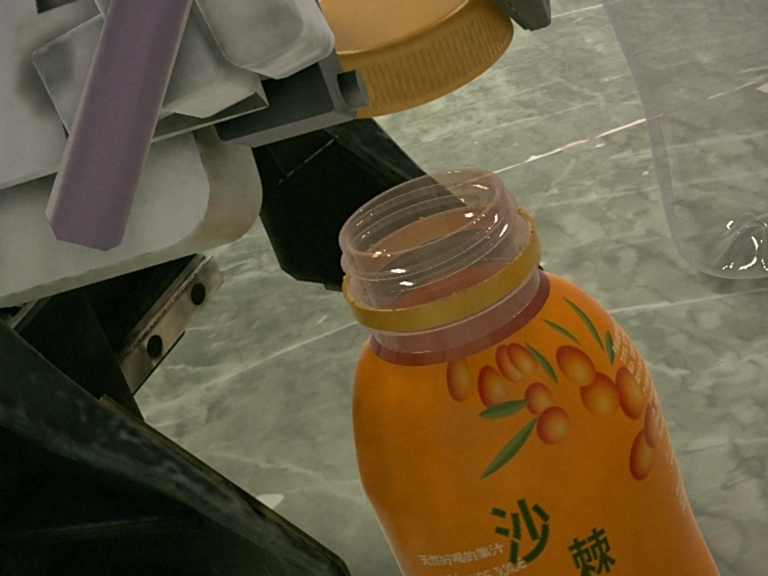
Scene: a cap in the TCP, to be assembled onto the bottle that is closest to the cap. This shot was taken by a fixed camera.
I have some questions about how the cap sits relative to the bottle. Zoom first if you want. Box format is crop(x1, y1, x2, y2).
crop(230, 0, 640, 410)
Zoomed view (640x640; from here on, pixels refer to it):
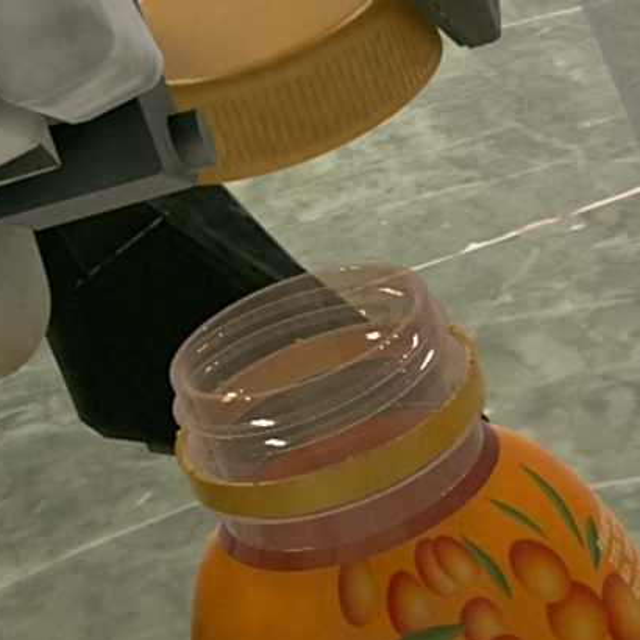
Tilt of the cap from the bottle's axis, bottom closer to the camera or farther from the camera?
farther
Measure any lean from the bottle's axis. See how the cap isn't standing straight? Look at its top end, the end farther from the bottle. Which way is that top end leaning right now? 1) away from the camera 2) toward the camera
2
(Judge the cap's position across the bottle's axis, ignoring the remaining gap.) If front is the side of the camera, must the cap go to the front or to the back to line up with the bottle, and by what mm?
To the back, 1.6 mm.
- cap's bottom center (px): [283, 97]
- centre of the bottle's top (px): [297, 329]
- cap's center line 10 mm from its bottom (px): [256, 24]
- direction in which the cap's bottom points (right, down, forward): [0.33, 0.81, 0.48]
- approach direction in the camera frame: [0.34, 0.84, 0.42]
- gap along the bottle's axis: 0.0297 m
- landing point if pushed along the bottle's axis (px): [363, 309]
